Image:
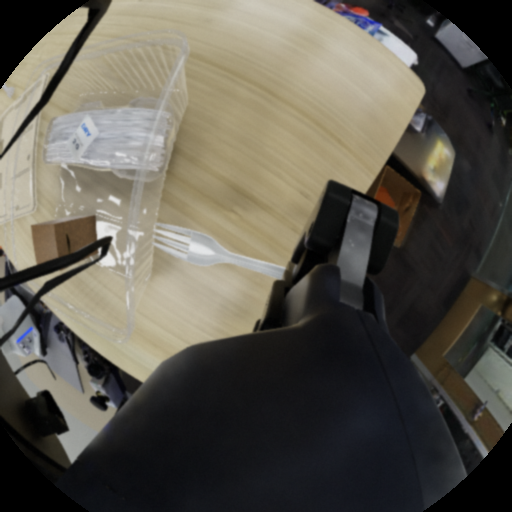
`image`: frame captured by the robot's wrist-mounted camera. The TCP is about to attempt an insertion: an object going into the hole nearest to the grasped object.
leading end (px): [152, 232]
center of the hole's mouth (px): [68, 244]
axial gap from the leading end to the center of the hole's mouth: 12.4 cm
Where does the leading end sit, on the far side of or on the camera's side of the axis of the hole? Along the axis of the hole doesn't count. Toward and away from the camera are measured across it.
camera's side
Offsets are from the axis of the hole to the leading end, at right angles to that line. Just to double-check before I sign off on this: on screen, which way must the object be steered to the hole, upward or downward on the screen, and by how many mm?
Downward, 14 mm
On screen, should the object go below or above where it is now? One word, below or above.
below
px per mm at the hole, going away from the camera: 0.6
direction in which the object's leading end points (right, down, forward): [-0.95, -0.31, 0.00]
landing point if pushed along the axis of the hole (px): [63, 231]
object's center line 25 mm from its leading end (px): [177, 241]
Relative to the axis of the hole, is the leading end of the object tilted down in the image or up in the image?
up
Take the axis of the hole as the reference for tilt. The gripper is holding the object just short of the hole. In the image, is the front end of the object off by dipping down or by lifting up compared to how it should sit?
up
